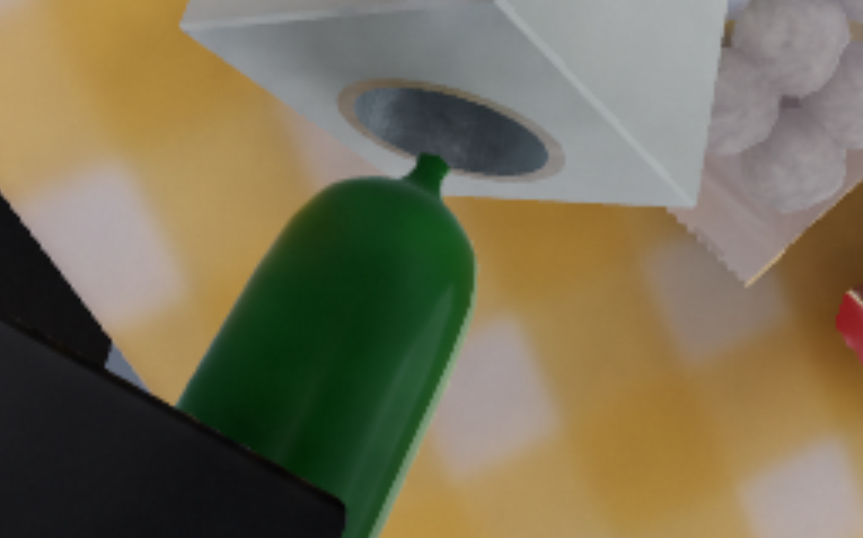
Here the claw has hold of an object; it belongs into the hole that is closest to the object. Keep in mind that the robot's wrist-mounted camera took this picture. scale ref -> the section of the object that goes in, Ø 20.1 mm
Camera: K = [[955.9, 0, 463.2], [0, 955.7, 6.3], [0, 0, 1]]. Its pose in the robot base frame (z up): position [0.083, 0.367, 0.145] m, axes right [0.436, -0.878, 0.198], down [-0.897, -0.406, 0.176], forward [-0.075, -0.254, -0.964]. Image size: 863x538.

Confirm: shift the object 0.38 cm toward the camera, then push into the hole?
No. That move goes the wrong way. Swing the object's back end 10° right, pivoting on its leading end. Shift the object 0.38 cm away from the camera. Then guide it straight in.
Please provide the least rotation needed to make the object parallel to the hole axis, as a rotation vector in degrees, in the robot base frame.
[6, 2, 9]
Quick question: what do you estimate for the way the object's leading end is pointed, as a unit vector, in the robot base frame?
[0.85, -0.18, -0.50]
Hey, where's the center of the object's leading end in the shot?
(438, 155)
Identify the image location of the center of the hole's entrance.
(449, 134)
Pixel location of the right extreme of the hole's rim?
(546, 163)
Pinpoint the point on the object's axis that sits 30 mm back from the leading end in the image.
(294, 435)
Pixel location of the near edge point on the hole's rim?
(460, 97)
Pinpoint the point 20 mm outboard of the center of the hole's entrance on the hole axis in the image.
(397, 314)
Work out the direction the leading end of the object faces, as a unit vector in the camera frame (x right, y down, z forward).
[0.42, -0.78, 0.47]
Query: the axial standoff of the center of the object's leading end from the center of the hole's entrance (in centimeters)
0.39 cm
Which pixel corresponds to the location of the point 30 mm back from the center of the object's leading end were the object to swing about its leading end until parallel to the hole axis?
(349, 458)
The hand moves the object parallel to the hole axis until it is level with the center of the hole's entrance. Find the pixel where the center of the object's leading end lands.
(448, 121)
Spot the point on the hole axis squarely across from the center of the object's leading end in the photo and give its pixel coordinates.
(440, 167)
